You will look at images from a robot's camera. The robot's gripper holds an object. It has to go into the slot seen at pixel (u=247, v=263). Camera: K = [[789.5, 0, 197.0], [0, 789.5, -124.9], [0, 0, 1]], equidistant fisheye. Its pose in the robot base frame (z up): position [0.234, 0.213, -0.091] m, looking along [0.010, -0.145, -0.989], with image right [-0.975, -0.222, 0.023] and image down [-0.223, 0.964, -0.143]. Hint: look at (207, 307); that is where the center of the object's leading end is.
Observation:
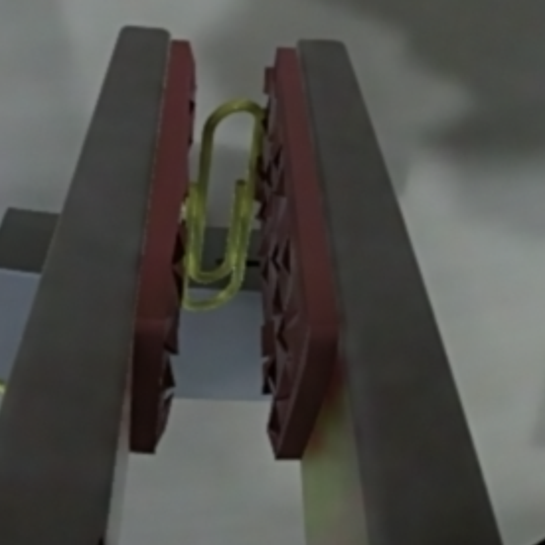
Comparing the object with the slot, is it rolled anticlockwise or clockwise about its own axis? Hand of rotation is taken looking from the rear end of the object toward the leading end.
anticlockwise
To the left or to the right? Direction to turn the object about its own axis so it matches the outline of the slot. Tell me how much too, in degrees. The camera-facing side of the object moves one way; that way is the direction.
left, 22°
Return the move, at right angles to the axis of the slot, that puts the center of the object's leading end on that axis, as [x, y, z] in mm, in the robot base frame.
[-5.7, -4.3, -15.2]
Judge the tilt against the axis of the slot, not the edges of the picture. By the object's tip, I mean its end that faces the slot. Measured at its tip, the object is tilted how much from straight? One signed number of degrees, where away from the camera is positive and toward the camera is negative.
+14°
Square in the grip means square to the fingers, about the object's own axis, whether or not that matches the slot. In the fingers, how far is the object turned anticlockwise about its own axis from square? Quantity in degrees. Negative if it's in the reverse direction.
23
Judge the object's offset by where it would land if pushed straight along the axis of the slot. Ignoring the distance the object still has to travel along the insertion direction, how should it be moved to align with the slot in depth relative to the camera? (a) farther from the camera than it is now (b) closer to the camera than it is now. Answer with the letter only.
a
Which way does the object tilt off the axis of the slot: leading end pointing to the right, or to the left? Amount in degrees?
left, 1°
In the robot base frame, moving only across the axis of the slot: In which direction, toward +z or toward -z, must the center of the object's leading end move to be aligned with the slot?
-z
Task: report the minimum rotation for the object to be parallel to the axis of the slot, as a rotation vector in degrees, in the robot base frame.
[14, 2, -1]
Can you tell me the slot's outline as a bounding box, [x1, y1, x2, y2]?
[214, 258, 278, 267]
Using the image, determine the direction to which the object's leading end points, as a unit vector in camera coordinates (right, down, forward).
[-0.07, 0.94, 0.32]
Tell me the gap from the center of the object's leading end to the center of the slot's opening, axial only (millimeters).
2.6 mm
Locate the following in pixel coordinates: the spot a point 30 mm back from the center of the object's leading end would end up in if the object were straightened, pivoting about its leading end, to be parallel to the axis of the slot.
(230, 92)
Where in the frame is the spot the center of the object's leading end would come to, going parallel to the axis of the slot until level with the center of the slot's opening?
(205, 323)
